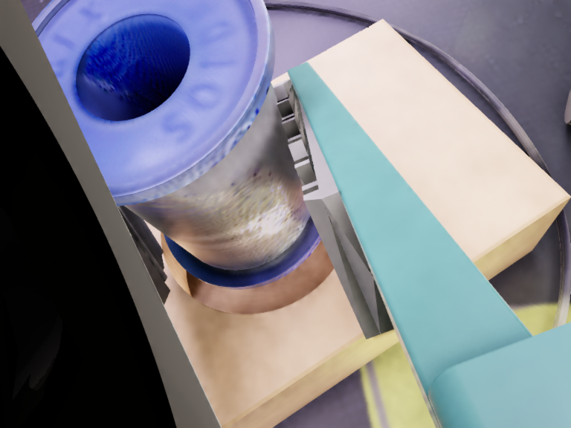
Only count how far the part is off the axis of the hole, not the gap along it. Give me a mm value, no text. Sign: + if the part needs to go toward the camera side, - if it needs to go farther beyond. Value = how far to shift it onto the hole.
3

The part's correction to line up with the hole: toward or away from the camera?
Toward

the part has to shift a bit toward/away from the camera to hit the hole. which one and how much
toward, 3 mm

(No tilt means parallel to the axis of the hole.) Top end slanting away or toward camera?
toward

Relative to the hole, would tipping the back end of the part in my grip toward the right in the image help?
Yes

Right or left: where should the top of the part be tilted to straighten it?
right
